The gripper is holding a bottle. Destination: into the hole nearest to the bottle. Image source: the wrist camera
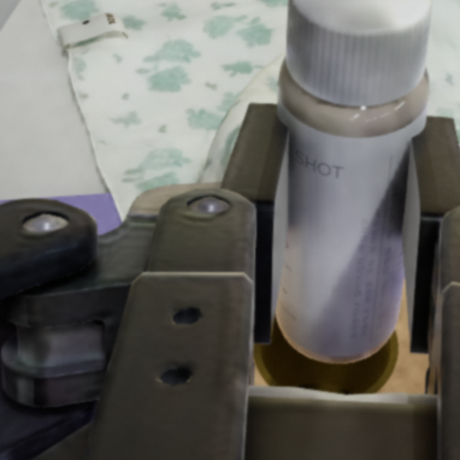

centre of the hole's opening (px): (325, 343)
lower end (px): (336, 314)
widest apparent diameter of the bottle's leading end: 120 px
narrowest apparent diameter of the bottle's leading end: 100 px
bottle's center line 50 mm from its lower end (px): (350, 127)
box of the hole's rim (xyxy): [260, 290, 390, 402]
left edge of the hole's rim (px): (260, 338)
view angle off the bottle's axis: 36°
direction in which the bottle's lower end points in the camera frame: [-0.07, 0.78, 0.63]
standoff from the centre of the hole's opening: 1.37 cm
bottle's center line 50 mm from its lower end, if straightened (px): (353, 124)
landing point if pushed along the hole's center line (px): (332, 356)

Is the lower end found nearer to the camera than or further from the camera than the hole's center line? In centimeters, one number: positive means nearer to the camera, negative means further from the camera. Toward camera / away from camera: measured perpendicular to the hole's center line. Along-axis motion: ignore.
+0.30

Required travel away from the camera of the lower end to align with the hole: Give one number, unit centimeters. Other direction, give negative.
+0.30

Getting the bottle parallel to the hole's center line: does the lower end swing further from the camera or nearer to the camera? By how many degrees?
nearer, 1°
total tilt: 1°
